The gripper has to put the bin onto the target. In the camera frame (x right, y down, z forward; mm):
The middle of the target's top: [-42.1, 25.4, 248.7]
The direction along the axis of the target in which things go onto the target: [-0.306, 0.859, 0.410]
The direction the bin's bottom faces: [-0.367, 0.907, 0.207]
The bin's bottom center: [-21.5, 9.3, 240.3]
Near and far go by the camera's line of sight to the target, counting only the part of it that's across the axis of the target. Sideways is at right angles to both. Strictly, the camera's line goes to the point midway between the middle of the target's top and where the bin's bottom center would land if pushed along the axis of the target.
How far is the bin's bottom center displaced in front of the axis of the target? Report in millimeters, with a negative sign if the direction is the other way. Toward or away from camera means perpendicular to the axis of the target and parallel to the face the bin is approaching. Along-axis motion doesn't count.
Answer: 0.2
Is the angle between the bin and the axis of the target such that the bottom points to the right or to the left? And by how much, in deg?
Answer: left, 4 degrees
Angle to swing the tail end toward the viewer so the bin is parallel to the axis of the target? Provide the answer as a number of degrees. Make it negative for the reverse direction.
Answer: 12
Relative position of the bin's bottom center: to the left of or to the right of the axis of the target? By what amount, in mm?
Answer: right, 14.0 mm
